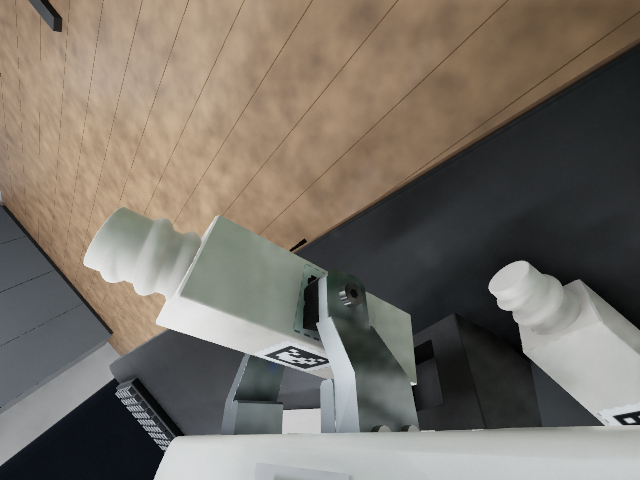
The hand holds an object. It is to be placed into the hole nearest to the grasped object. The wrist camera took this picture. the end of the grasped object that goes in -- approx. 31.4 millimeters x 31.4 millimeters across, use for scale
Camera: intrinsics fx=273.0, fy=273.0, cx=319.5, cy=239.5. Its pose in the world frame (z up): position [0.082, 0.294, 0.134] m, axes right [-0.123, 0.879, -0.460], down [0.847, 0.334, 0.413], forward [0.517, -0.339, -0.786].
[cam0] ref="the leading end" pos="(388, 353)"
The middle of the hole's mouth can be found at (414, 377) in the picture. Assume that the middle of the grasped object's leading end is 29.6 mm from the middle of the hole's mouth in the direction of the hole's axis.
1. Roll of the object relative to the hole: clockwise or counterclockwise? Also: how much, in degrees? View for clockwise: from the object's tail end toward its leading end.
8° clockwise
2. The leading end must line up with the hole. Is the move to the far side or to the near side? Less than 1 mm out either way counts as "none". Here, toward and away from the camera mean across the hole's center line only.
far side
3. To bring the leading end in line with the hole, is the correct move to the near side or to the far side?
far side
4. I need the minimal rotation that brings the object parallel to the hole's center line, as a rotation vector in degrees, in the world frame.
[7, 0, 7]
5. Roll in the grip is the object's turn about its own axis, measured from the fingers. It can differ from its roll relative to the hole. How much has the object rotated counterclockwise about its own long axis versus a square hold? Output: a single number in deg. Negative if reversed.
-1
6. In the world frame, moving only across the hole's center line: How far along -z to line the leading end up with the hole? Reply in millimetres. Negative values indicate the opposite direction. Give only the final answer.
2
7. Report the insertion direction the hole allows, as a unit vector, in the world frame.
[0.41, 0.82, -0.39]
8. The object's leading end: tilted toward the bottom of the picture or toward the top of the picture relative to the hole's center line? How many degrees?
1° up
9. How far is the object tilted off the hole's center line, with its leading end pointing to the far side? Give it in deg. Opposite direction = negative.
10
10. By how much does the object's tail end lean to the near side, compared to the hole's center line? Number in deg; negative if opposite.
10
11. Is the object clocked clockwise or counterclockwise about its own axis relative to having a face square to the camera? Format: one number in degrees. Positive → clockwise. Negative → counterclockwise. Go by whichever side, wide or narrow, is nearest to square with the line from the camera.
-26
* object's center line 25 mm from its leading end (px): (349, 337)
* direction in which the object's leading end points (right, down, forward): [0.79, 0.46, 0.40]
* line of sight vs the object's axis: 45°
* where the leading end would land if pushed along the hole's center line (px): (433, 373)
